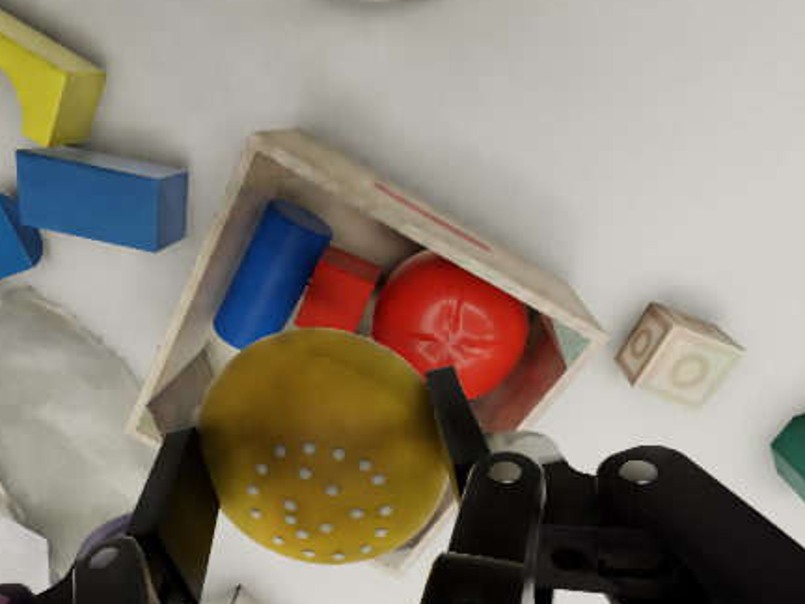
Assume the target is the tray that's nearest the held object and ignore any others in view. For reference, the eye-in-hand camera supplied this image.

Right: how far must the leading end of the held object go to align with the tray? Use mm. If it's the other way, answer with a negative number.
-1.4

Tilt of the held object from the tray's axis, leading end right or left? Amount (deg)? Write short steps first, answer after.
Leading end at x=324, y=440
20 mm back along its center line: x=309, y=484
If it were straight, that would be at x=309, y=484
The difference has a component of 0.1 px left
At about 4.25 px/mm, that's 0.1 / 4.25 = 0.0 mm
Its back end leans asin(0.0 / 20) = 0° that way
Answer: 0°

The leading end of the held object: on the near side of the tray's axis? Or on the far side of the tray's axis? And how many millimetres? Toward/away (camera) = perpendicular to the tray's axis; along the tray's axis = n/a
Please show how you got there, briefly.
Leading end at x=324, y=440, tray at x=337, y=390
Gap along the axis ≈ 55.4 mm
Pushed straight in, it lands at x=353, y=359
Its miss has a component of 34.4 px to the near side
Scale that way ≈ 2.51 px/mm
Offset = 34.4 / 2.51 = 13.7 mm
Answer: 13.7 mm to the near side

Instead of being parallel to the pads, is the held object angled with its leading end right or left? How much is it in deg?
10° right

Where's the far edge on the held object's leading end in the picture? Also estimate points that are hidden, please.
x=293, y=528

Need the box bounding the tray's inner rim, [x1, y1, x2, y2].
[135, 145, 590, 571]

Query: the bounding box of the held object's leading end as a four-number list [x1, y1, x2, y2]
[208, 326, 448, 536]

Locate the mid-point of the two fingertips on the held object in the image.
x=318, y=421

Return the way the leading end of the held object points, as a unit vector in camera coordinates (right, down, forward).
[0.18, -0.42, 0.89]

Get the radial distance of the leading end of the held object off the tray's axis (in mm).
13.8
